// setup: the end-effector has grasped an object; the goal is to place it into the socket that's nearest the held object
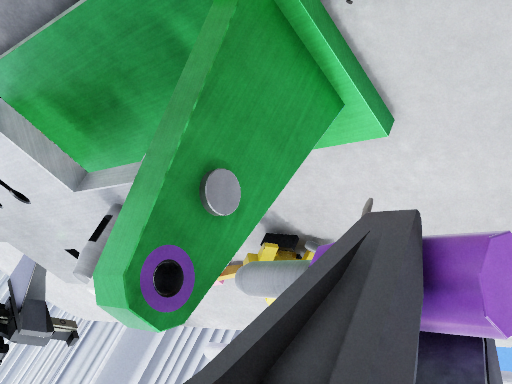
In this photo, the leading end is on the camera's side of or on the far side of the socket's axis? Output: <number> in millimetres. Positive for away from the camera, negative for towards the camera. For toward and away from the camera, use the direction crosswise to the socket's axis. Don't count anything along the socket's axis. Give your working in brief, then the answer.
Leading end at [244, 278], socket at [168, 278]
Gap along the axis ≈ 29.0 mm
Pushed straight in, it lands at [170, 277]
Its miss has a component of 1.5 px away from the camera
Scale that way ≈ 3.05 px/mm
Offset = 1.5 / 3.05 = 0.5 mm
Answer: 0.5
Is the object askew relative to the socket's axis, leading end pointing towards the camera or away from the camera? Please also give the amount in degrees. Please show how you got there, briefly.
Leading end at [244, 278]
50 mm back along its center line: [429, 282]
If it were straight, that would be at [453, 283]
The difference has a component of 20.9 px towards the camera
At about 2.88 px/mm, that's 20.9 / 2.88 = 7.3 mm
Its tail end leans asin(7.3 / 50) = 8° that way, so its leading end points away from the camera
Answer: away, 8°
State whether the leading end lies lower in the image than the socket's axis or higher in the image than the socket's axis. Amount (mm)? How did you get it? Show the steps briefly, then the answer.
Leading end at [244, 278], socket at [168, 278]
Gap along the axis ≈ 29.0 mm
Pushed straight in, it lands at [170, 277]
Its miss has a component of 1.1 px up in the image
Scale that way ≈ 3.76 px/mm
Offset = 1.1 / 3.76 = 0.3 mm
Answer: higher, 0.3 mm
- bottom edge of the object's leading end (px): [244, 293]
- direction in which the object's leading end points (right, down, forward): [-0.60, 0.12, 0.79]
